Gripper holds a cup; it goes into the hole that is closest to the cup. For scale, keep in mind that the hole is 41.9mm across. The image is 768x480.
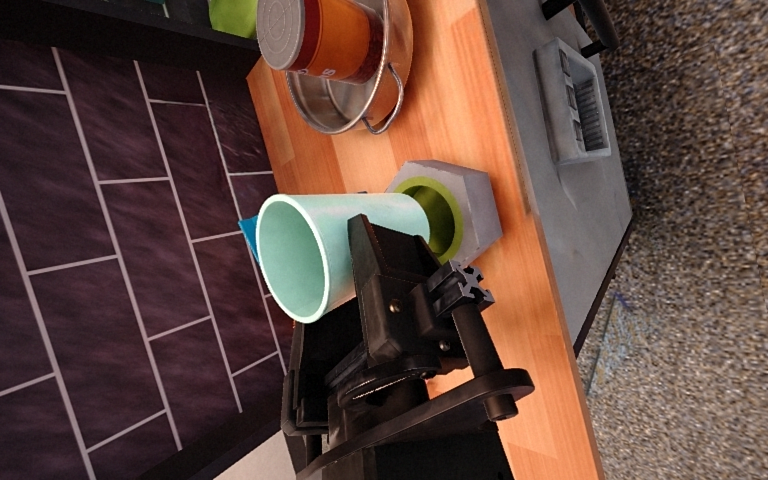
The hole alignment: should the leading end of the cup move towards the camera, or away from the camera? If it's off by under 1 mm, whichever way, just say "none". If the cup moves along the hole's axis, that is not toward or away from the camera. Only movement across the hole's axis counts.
towards
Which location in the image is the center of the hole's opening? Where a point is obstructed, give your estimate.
(420, 223)
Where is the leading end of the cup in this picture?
(401, 228)
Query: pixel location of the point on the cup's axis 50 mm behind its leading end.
(323, 250)
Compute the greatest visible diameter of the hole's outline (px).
76 px
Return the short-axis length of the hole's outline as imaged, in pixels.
61 px
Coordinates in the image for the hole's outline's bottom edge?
(431, 260)
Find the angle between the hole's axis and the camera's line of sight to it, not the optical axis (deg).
37°
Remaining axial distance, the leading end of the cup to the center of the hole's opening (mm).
14.2 mm
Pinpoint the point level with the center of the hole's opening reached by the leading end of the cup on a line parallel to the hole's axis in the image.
(417, 223)
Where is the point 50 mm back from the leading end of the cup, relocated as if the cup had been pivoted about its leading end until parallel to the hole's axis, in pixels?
(322, 252)
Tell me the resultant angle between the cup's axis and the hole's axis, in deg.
1°
